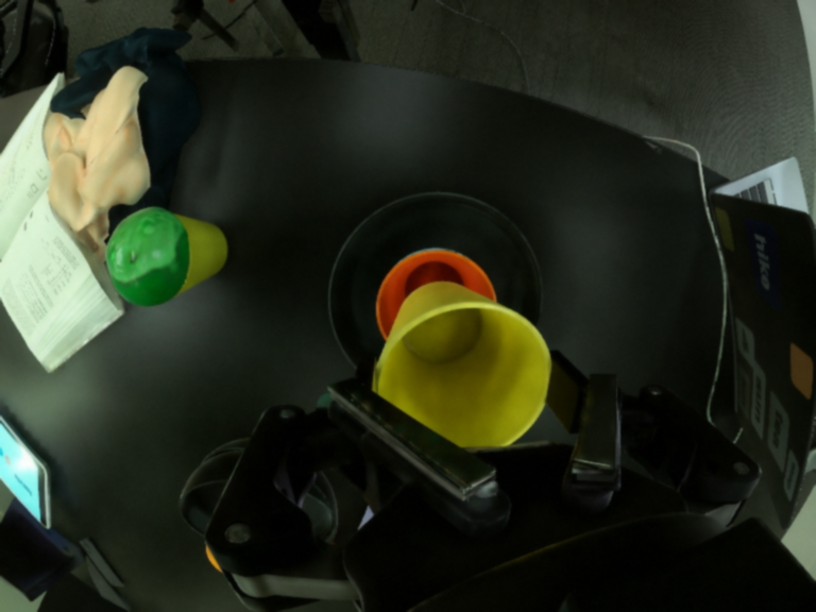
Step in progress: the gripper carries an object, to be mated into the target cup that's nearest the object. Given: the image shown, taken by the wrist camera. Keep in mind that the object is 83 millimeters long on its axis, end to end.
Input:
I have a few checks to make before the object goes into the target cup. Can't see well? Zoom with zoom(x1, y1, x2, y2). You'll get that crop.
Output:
zoom(340, 170, 600, 430)
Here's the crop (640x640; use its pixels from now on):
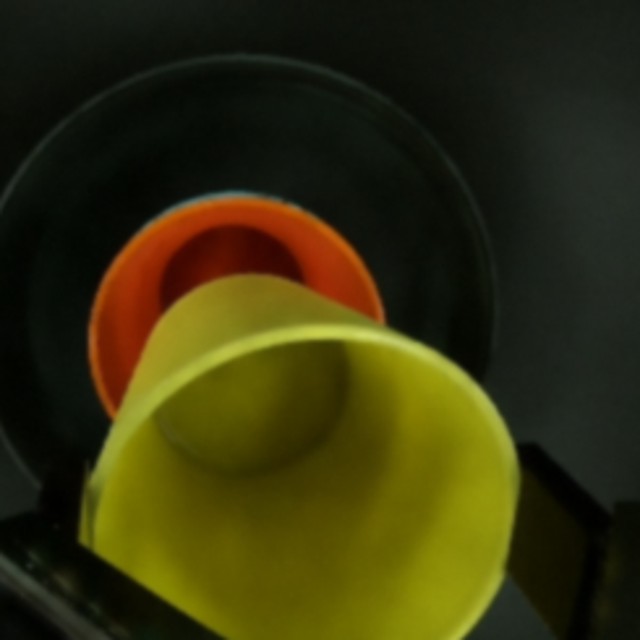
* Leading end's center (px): (247, 378)
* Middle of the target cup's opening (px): (237, 347)
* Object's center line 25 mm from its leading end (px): (261, 415)
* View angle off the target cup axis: 12°
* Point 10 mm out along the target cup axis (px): (238, 355)
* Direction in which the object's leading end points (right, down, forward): [-0.05, -0.30, 0.95]
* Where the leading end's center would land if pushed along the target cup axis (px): (246, 370)
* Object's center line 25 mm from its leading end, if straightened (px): (250, 405)

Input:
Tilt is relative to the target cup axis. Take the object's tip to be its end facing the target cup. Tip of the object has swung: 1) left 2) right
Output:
1

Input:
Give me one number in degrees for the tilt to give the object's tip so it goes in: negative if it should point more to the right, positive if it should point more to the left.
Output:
-6°

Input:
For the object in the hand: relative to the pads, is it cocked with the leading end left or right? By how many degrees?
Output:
0°

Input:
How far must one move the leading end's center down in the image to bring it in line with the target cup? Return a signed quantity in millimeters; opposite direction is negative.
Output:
-6

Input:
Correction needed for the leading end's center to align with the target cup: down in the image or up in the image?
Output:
Up

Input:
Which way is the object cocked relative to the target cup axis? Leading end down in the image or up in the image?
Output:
Up

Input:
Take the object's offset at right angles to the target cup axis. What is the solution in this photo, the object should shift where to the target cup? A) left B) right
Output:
A

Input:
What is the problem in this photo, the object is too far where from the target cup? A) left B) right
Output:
B
